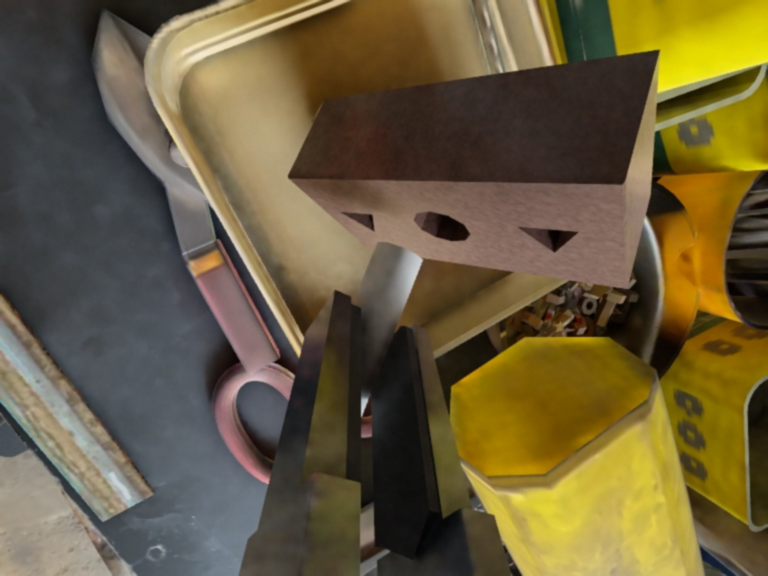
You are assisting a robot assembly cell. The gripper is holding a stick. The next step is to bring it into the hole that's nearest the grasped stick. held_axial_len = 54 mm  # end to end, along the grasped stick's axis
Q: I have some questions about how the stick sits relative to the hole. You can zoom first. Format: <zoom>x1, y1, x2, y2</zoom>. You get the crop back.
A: <zoom>270, 150, 490, 370</zoom>
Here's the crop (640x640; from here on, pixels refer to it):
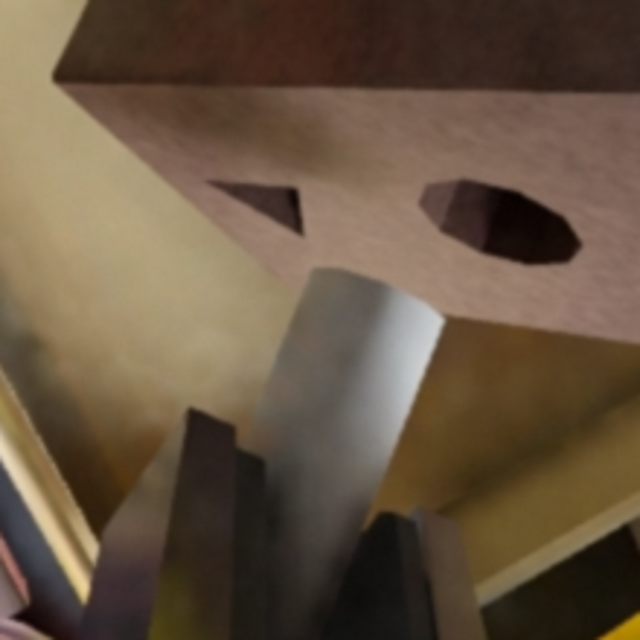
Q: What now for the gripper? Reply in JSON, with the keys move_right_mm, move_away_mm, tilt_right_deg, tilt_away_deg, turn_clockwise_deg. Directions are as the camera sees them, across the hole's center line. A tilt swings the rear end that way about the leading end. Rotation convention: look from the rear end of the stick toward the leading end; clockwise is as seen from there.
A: {"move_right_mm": 7.5, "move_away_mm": 1.2, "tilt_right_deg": 1, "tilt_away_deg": -5, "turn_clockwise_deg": 0}
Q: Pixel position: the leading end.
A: (376,298)
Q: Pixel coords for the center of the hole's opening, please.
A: (498,224)
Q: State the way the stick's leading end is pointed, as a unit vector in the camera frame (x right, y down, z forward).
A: [0.37, -0.92, 0.13]
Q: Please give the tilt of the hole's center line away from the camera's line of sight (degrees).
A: 66 deg
